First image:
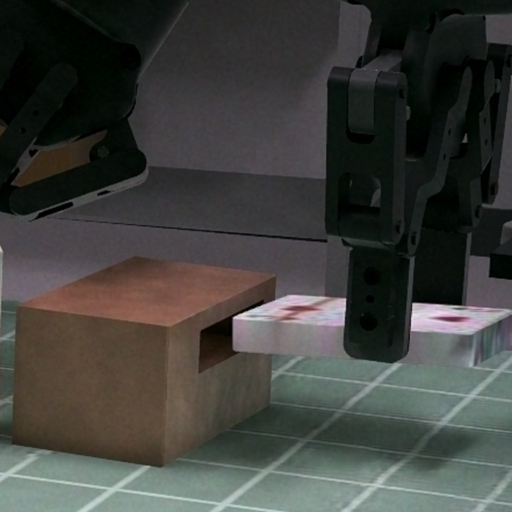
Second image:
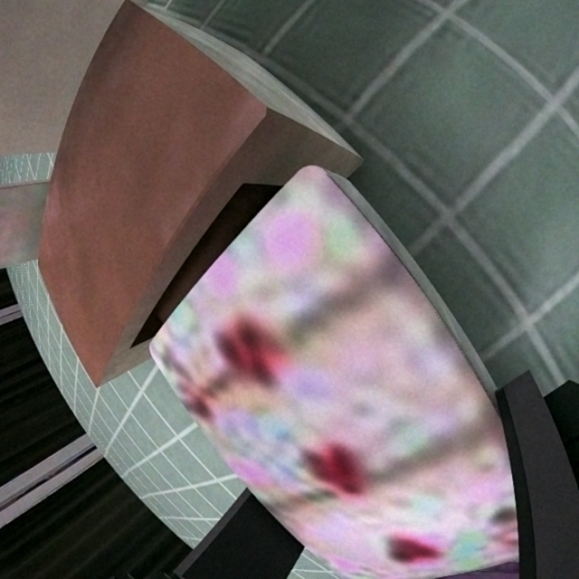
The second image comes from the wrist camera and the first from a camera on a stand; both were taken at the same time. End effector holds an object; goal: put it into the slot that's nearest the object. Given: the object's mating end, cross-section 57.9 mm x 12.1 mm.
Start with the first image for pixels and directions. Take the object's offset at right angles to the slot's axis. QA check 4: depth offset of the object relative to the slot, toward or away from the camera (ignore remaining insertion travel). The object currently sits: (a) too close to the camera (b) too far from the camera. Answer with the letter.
b
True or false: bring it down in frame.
True
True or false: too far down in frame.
False
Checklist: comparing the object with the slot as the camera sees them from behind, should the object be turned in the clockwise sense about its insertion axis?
No
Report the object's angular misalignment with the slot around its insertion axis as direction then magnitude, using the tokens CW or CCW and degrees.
CW 1.9
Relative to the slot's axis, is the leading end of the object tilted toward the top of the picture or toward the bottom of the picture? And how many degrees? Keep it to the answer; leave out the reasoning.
3.4° down
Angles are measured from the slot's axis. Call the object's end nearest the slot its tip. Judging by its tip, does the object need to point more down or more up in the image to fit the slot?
up
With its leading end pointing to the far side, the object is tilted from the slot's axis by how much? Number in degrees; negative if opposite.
0.5
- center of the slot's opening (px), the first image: (231, 335)
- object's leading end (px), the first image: (259, 322)
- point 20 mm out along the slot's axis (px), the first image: (283, 342)
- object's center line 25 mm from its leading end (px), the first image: (324, 326)
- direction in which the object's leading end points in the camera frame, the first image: [-0.91, -0.06, 0.41]
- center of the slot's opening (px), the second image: (189, 282)
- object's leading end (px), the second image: (219, 273)
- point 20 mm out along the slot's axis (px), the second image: (239, 351)
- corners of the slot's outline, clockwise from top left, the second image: (243, 182), (289, 186), (167, 330), (128, 349)
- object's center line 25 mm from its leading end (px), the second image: (294, 379)
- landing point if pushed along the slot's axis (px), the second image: (204, 251)
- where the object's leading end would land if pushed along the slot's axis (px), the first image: (245, 320)
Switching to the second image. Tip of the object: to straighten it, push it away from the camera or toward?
Toward
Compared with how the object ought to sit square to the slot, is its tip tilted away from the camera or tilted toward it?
Away from the camera
